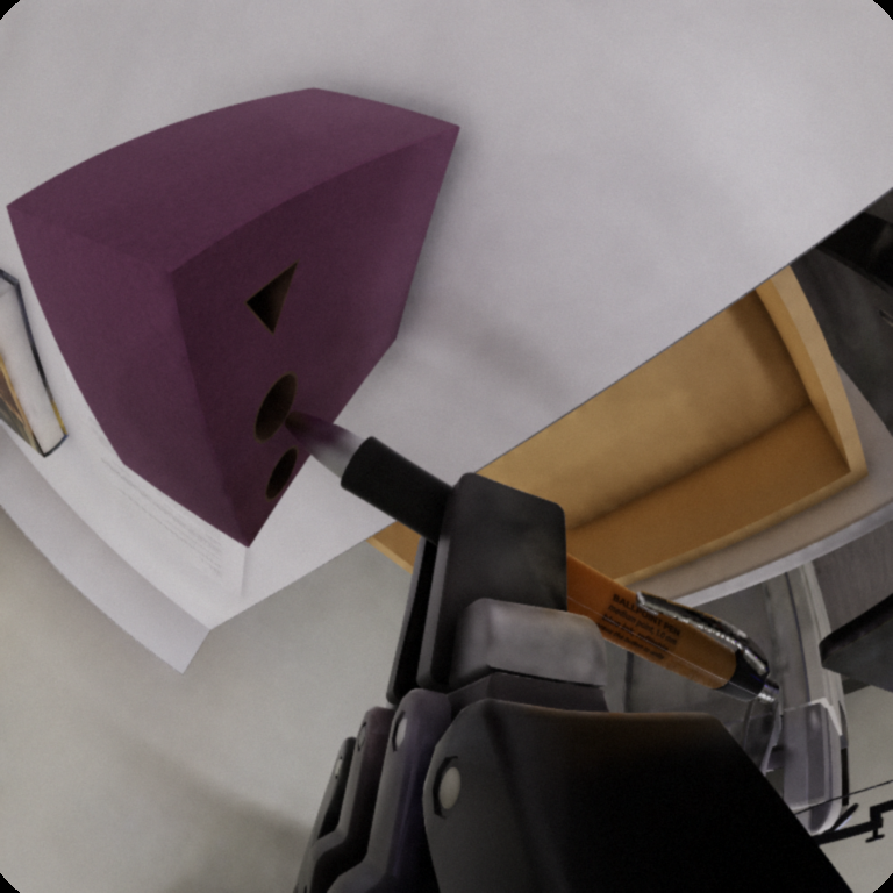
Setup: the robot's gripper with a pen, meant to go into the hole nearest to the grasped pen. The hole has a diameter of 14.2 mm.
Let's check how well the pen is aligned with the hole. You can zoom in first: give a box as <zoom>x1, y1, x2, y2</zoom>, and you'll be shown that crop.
<zoom>210, 320, 470, 580</zoom>
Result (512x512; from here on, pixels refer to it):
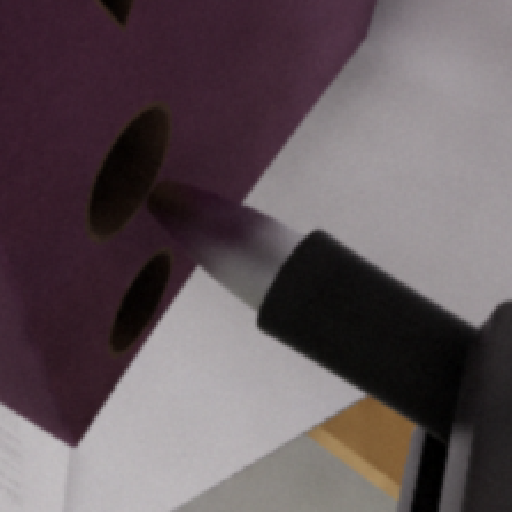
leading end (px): [156, 193]
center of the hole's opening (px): [130, 172]
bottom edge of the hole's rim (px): [98, 236]
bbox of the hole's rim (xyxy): [89, 107, 168, 236]
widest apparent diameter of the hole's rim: 142 px
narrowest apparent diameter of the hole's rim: 52 px
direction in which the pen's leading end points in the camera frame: [-0.86, -0.52, 0.05]
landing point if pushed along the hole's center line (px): [142, 186]
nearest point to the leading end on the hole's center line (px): [144, 180]
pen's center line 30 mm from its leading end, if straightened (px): [413, 323]

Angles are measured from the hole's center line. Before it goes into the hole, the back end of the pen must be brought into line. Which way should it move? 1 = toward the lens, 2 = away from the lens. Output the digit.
2

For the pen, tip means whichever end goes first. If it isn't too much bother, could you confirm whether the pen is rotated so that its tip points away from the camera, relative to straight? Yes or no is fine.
Yes

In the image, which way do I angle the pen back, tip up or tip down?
Tip down

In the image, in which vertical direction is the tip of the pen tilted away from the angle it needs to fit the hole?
Up

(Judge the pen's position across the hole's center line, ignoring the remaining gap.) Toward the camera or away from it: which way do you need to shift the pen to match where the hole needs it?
Toward
